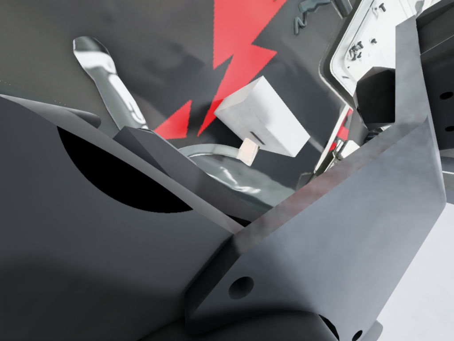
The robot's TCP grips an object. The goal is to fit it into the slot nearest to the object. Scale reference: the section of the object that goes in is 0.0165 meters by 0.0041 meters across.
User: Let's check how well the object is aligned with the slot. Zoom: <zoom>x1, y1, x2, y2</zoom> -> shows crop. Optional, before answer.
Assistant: <zoom>210, 120, 310, 220</zoom>
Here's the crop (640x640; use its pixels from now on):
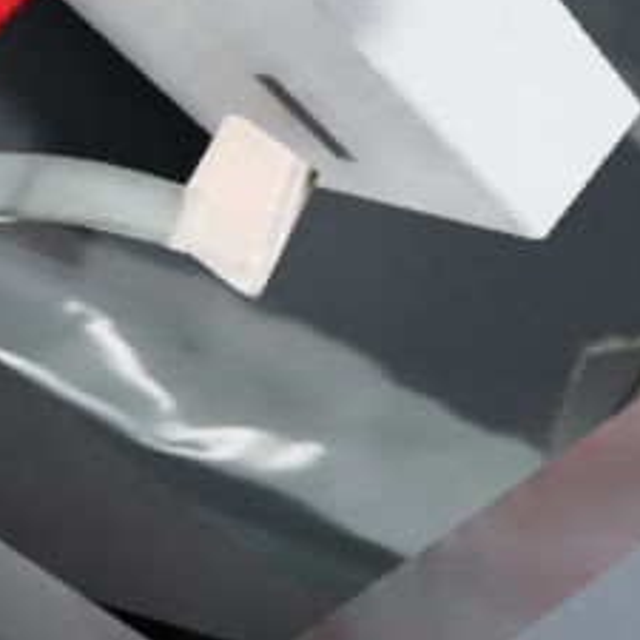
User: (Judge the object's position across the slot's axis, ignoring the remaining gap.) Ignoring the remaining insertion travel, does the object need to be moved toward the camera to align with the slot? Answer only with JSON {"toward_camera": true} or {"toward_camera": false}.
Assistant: {"toward_camera": true}
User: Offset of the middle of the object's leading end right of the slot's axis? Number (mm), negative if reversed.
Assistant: -0.3
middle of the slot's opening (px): (306, 119)
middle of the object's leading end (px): (285, 144)
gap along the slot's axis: 3.7 mm
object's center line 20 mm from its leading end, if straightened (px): (193, 264)
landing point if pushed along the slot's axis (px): (302, 121)
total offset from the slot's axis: 2.3 mm
